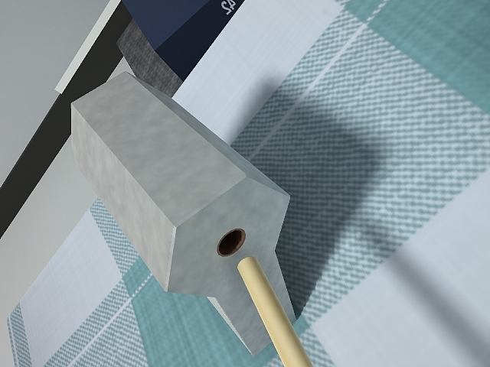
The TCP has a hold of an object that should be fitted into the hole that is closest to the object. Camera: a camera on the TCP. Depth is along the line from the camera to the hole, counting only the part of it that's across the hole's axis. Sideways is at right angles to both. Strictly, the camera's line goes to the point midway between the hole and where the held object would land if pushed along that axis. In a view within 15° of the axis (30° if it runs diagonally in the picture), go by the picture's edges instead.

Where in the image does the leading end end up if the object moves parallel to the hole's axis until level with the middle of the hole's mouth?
(239, 254)
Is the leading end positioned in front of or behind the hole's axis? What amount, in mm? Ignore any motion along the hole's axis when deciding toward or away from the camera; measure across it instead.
behind, 5.5 mm
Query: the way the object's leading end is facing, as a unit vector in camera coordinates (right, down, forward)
[-0.38, -0.64, 0.67]
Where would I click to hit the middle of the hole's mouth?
(231, 242)
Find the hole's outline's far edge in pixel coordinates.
(237, 249)
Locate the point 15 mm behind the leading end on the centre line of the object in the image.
(274, 317)
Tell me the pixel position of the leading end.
(246, 262)
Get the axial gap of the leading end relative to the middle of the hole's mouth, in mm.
3.0 mm
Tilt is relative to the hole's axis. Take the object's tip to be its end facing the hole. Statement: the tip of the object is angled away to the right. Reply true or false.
true
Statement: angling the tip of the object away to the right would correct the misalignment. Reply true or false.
false
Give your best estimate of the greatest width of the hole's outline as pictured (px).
30 px
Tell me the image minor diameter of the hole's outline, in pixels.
17 px
